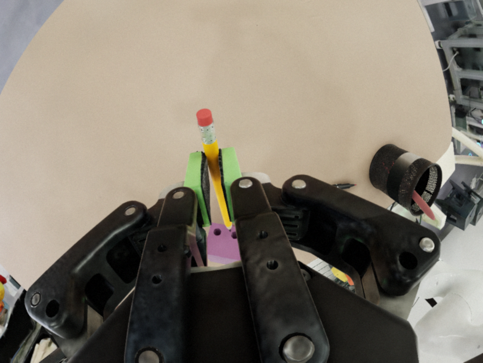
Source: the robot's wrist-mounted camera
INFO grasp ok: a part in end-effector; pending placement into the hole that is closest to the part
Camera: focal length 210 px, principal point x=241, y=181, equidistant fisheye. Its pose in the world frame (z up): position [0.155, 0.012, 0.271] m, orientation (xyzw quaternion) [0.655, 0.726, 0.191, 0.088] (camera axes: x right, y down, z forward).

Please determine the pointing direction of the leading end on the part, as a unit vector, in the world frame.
[0.79, 0.20, -0.58]
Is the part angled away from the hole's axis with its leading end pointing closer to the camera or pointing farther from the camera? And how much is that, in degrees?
1° farther
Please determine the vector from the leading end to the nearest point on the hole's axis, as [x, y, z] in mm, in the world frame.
[0.4, 4.7, 2.2]
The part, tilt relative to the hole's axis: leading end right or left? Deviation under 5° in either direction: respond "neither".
neither
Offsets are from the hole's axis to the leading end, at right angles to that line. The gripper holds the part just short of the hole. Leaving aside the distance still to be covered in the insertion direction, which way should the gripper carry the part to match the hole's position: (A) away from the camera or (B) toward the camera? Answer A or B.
B
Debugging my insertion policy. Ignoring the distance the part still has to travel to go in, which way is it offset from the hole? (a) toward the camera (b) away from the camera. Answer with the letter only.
b
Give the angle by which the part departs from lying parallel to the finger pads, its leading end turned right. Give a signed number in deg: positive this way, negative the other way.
0
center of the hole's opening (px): x=235, y=235
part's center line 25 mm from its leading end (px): x=228, y=223
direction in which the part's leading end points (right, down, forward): [0.03, 0.51, 0.86]
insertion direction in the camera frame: [0.02, 0.53, 0.84]
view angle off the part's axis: 18°
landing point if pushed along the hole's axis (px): x=230, y=233
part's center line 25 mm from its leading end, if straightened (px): x=228, y=223
